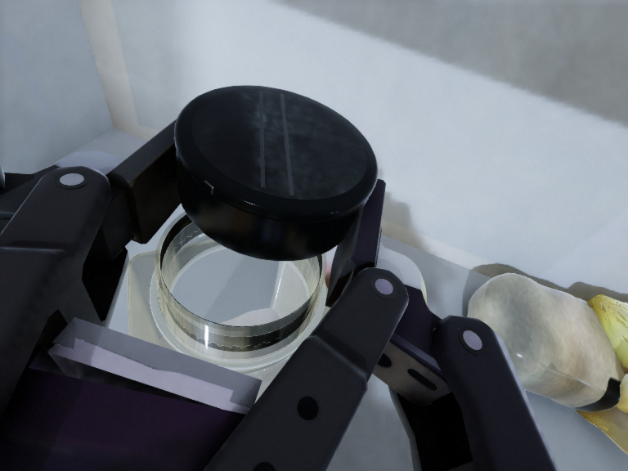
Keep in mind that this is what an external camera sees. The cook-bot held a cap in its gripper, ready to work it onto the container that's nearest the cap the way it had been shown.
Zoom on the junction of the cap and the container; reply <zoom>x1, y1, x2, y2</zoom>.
<zoom>40, 80, 400, 440</zoom>
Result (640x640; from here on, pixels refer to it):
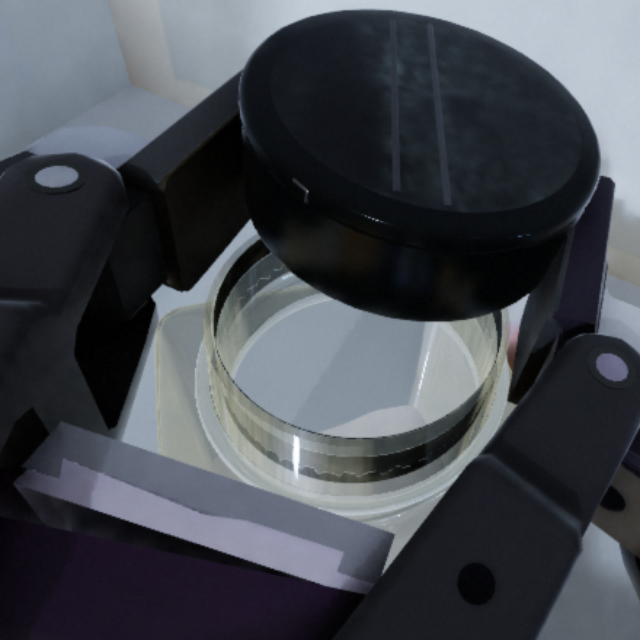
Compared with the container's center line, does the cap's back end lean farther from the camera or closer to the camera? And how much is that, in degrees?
1° closer
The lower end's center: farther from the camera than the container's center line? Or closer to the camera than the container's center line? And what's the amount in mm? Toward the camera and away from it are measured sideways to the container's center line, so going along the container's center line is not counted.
18.7 mm farther
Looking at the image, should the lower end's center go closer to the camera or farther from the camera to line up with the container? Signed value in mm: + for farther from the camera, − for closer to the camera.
-18.7
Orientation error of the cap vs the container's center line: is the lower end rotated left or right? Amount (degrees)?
4° left
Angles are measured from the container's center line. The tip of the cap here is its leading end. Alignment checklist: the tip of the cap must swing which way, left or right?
right
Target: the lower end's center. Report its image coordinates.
[413, 195]
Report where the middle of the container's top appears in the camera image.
[366, 306]
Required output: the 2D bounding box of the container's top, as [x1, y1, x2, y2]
[203, 205, 510, 447]
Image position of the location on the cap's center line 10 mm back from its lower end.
[424, 150]
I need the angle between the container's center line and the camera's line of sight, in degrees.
37
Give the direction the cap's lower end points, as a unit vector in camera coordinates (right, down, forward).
[-0.27, 0.62, 0.74]
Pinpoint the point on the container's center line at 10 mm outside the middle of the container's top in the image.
[370, 266]
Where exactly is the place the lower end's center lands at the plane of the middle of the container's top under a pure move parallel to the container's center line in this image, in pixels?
[408, 230]
